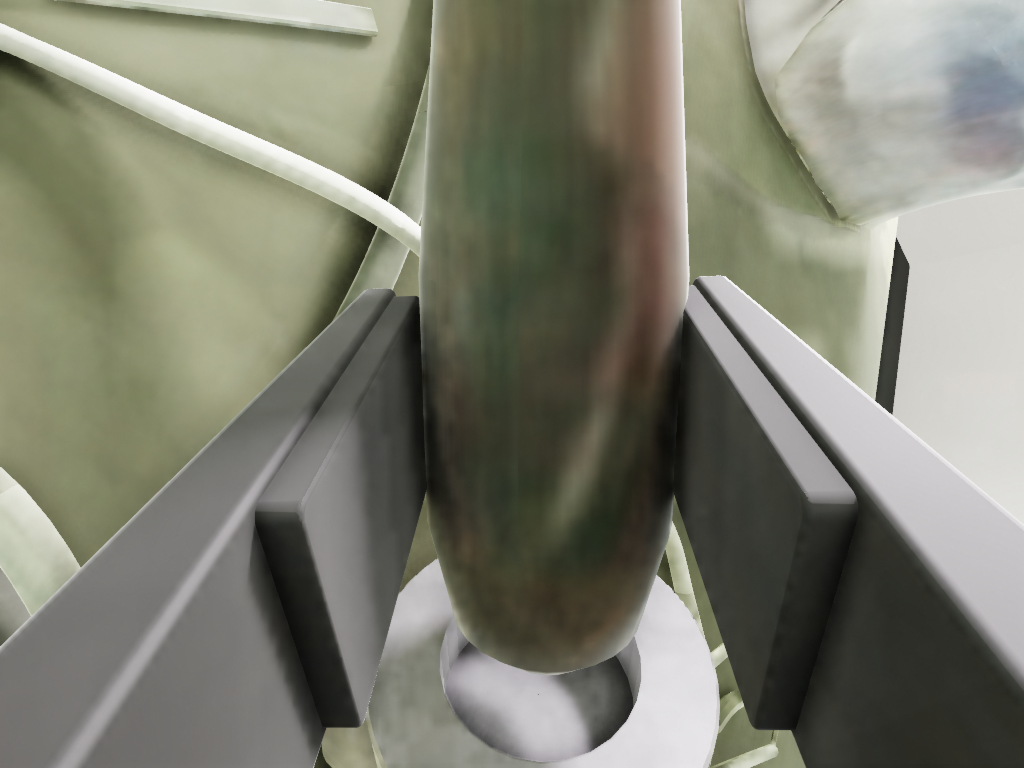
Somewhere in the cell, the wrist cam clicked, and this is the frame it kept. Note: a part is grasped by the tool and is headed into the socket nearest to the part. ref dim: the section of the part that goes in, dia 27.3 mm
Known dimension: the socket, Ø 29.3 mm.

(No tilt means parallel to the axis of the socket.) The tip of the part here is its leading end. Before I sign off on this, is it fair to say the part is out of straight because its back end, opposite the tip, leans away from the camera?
Yes

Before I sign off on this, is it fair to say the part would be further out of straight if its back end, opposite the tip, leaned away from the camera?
Yes

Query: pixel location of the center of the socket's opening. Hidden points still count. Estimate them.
[540, 654]

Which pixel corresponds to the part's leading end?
[545, 643]

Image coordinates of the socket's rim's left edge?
[441, 646]

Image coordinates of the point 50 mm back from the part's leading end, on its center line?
[551, 297]

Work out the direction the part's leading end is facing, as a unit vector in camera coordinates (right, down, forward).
[0.00, 0.96, 0.28]

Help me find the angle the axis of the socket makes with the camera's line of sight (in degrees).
33.8°

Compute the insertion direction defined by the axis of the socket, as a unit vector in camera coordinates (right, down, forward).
[0.00, 0.86, 0.52]

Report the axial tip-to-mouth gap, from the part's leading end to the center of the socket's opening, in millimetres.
2.7 mm

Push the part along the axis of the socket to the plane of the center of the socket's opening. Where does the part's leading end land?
[544, 654]

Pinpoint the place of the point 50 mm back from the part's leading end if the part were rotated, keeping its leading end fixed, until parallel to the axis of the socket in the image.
[559, 331]

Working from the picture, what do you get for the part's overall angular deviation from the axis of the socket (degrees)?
14.6°
